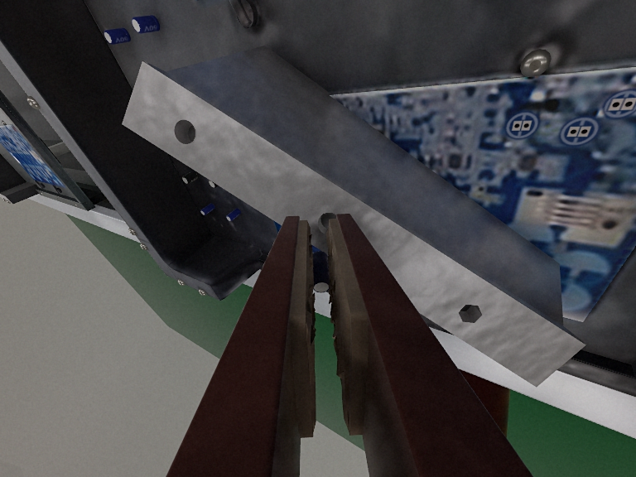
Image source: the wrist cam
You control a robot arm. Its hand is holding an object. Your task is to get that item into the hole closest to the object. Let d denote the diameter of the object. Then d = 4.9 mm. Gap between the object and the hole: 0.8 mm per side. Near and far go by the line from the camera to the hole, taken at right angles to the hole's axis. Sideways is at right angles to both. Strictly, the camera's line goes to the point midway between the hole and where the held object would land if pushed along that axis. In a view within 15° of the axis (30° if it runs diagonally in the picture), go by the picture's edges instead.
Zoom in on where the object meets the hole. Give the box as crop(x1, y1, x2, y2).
crop(250, 180, 360, 290)
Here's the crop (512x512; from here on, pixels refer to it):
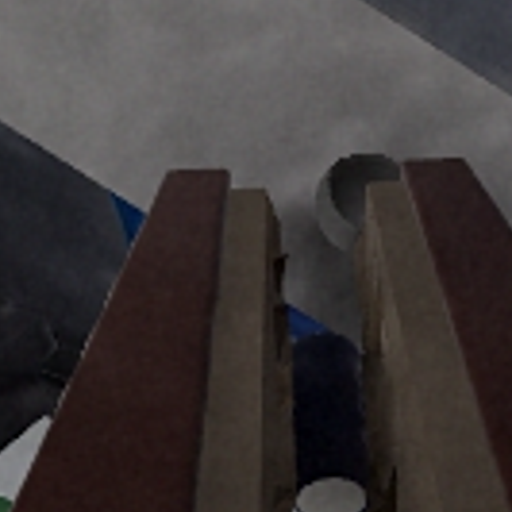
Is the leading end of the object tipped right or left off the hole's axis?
Left
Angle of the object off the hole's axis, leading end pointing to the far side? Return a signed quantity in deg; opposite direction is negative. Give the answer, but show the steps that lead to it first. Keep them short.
Leading end at [322, 356]
10 mm back along its center line: [330, 487]
If it were straight, that would be at [296, 417]
The difference has a component of 57.9 px to the far side
At about 17.4 px/mm, that's 57.9 / 17.4 = 3.3 mm
Its tail end leans asin(3.3 / 10) = 19° that way, so its leading end points to the near side
So: -19
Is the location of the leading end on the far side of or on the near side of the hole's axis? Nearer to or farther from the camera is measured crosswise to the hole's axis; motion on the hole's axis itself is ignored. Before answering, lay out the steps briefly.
Leading end at [322, 356], hole at [367, 205]
Gap along the axis ≈ 5.9 mm
Pushed straight in, it lands at [335, 326]
Its miss has a component of 123.2 px to the far side
Scale that way ≈ 15.22 px/mm
Offset = 123.2 / 15.22 = 8.1 mm
So: Far side
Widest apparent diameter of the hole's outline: 107 px
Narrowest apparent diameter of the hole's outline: 103 px
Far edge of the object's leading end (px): [304, 382]
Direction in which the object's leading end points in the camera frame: [-0.04, -0.65, 0.75]
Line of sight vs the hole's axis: 13°
